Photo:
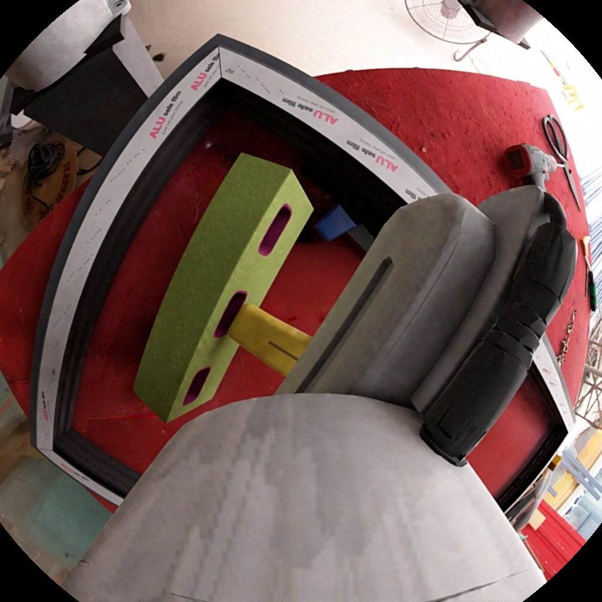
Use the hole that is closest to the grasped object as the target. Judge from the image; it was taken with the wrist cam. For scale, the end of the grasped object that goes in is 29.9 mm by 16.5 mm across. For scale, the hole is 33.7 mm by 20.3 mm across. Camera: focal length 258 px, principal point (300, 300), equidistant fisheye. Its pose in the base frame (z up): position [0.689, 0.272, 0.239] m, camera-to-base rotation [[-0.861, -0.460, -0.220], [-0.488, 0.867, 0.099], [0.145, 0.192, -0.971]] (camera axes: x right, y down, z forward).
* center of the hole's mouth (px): (230, 314)
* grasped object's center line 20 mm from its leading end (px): (261, 334)
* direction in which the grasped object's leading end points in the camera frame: [-0.85, -0.53, 0.02]
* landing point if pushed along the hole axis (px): (232, 314)
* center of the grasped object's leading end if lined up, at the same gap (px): (235, 317)
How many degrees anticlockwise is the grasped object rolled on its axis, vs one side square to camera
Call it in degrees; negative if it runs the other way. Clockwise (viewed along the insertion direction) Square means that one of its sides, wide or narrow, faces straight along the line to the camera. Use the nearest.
11
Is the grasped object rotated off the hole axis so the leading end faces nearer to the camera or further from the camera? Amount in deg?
12 deg nearer
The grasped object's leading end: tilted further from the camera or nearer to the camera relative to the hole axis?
nearer
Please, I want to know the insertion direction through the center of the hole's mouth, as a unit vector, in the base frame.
[0.90, 0.00, -0.43]
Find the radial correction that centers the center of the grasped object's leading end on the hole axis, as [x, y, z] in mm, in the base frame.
[1.1, -0.3, 2.4]
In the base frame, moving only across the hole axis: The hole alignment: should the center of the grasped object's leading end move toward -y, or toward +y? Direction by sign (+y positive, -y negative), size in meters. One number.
-0.0003
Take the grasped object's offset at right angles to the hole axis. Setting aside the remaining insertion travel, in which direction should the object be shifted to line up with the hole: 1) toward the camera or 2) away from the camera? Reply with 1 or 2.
1
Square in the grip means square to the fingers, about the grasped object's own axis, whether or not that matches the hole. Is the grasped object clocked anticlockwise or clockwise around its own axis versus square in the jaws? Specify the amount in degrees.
8 deg clockwise
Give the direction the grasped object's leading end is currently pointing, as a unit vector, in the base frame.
[0.97, -0.05, -0.24]
